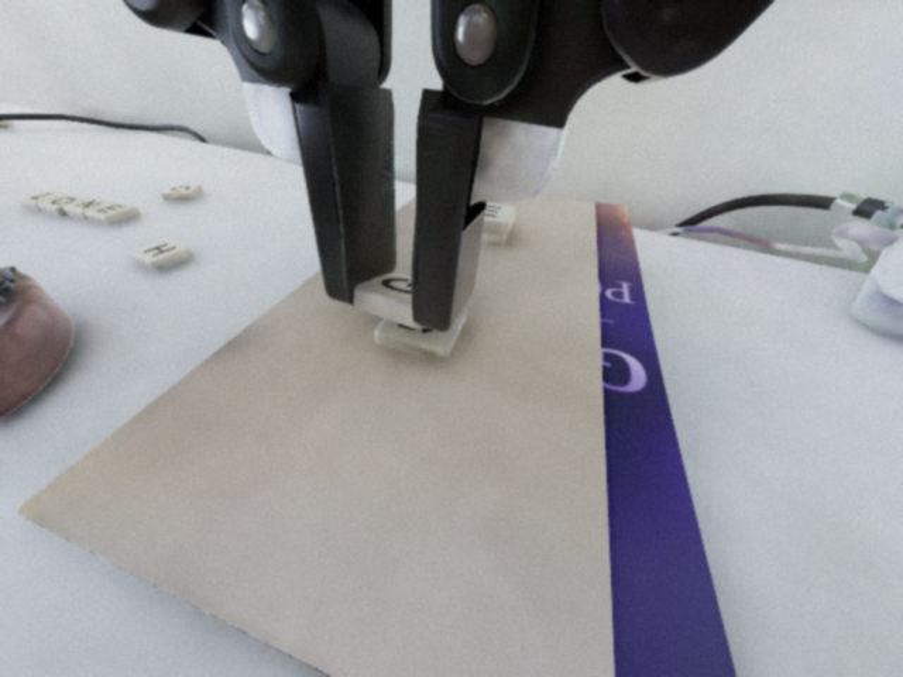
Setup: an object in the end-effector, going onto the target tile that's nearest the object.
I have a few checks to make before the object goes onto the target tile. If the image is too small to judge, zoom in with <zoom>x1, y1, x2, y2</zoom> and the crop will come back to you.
<zoom>260, 180, 480, 400</zoom>
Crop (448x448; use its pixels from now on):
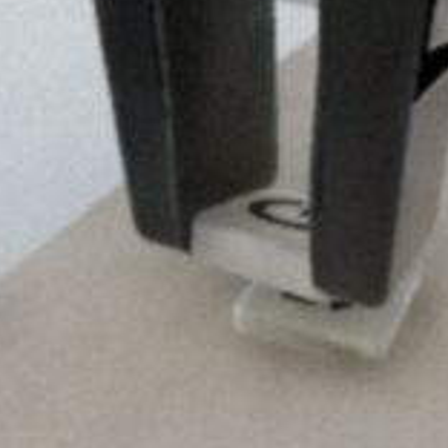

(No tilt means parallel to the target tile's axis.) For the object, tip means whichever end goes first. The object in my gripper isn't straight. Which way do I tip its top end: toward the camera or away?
Toward the camera.

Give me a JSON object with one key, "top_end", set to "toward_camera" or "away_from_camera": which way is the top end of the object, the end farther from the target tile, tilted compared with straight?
{"top_end": "away_from_camera"}

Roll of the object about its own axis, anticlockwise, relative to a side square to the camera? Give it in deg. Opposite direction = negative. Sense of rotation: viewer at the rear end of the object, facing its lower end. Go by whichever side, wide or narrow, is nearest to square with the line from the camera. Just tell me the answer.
-31

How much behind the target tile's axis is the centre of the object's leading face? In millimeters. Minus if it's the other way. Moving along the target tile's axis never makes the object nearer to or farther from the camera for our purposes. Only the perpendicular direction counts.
-2.7

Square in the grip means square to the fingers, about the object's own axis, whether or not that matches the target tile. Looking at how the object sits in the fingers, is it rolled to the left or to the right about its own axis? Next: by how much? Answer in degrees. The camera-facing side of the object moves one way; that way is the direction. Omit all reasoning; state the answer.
8° left

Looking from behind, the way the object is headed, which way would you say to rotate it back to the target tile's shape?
Counterclockwise.

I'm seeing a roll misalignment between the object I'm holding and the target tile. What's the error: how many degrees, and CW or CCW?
8° CW

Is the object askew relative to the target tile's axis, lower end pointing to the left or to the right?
left
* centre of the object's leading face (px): x=292, y=256
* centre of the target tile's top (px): x=332, y=279
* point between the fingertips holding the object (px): x=298, y=234
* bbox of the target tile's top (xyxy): [226, 224, 425, 348]
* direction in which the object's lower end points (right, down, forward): [-0.17, 0.90, 0.41]
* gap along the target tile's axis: 5.9 mm
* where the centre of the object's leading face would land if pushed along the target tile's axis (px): x=295, y=294
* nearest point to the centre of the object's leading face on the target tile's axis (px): x=330, y=242
